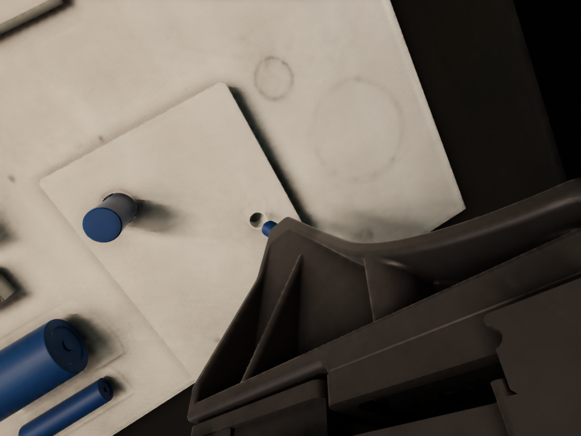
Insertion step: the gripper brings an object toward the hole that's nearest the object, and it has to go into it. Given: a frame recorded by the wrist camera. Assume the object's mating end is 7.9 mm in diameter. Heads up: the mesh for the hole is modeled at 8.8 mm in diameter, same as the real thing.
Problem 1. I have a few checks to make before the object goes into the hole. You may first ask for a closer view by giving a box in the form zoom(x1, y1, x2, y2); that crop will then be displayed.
zoom(230, 160, 330, 260)
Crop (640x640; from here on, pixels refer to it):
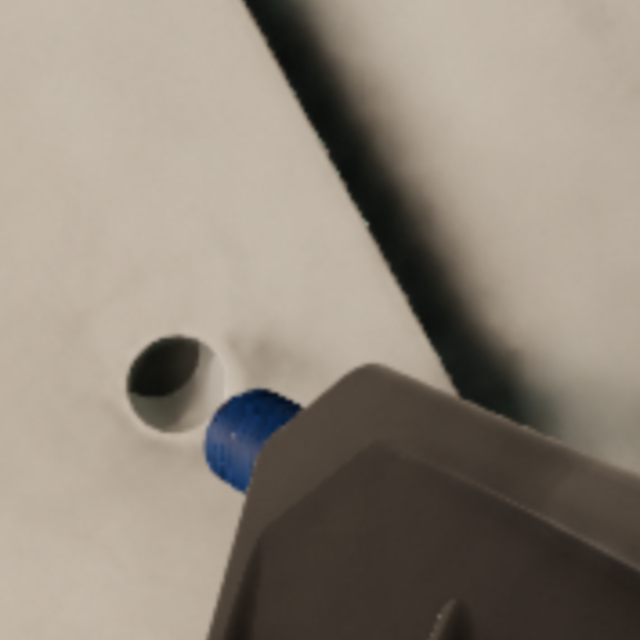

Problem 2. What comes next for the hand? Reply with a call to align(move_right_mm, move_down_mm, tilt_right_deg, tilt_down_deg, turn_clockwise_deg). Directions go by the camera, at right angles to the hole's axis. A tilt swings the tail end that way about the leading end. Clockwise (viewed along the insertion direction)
align(-0.3, 3.6, -12, 0, 0)

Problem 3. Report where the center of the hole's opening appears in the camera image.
(177, 385)

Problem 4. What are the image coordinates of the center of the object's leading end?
(250, 437)

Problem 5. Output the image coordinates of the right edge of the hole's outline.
(225, 382)

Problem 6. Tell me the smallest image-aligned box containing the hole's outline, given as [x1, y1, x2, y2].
[128, 336, 224, 432]

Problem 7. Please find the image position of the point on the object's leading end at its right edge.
(298, 431)

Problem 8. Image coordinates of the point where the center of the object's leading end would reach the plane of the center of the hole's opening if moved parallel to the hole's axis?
(180, 345)
